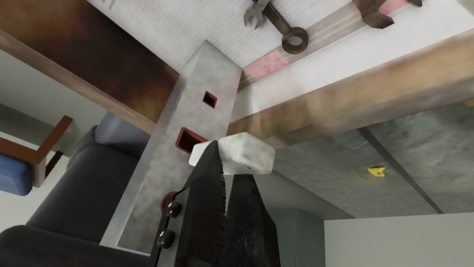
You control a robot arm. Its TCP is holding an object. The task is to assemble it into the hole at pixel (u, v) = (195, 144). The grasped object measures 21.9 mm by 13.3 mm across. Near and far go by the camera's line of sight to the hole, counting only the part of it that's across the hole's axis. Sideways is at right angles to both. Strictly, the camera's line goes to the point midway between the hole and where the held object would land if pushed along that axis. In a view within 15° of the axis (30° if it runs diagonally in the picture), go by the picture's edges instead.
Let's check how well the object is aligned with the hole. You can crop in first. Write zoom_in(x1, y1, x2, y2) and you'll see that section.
zoom_in(150, 80, 310, 240)
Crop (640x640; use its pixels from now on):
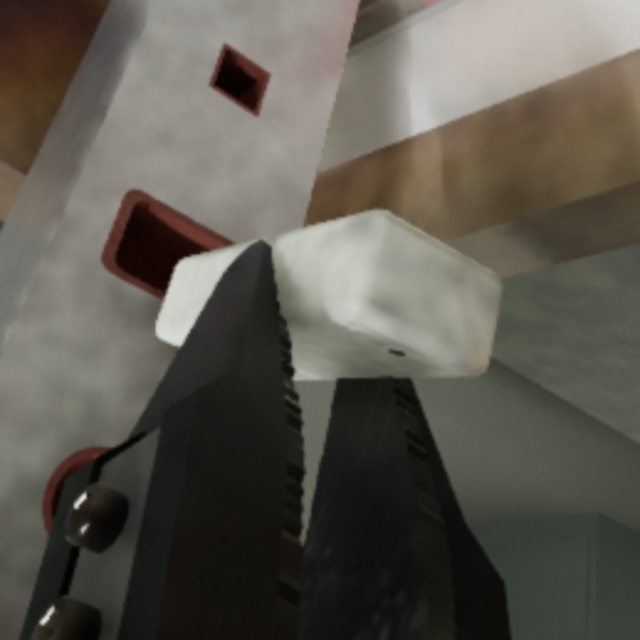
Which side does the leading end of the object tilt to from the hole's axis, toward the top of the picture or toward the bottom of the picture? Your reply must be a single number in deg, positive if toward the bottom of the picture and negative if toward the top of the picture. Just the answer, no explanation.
-8
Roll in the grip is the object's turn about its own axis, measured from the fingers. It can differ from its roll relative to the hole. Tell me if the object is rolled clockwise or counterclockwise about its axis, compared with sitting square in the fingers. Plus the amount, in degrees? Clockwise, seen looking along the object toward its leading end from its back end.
10° counterclockwise
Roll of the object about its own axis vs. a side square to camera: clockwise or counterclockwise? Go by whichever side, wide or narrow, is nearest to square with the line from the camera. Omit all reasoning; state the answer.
clockwise
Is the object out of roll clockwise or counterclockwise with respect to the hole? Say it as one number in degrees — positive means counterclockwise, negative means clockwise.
4
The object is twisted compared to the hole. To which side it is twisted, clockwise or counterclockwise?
Counterclockwise
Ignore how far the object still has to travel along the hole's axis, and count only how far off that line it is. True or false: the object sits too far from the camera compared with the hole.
False
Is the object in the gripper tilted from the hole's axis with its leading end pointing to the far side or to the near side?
far side
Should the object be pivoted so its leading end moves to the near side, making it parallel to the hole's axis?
yes
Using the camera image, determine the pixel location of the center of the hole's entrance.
[180, 259]
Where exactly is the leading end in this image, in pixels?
[222, 321]
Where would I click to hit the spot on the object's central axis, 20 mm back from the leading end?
[296, 311]
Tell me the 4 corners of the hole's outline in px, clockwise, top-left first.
[137, 196], [242, 254], [222, 322], [110, 265]
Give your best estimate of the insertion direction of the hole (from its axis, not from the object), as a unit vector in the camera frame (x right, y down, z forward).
[-0.63, 0.33, 0.70]
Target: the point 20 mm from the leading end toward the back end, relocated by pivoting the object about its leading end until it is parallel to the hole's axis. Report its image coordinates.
[299, 285]
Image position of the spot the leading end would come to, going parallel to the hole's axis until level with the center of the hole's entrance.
[156, 351]
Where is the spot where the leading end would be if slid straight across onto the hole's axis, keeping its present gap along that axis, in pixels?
[244, 222]
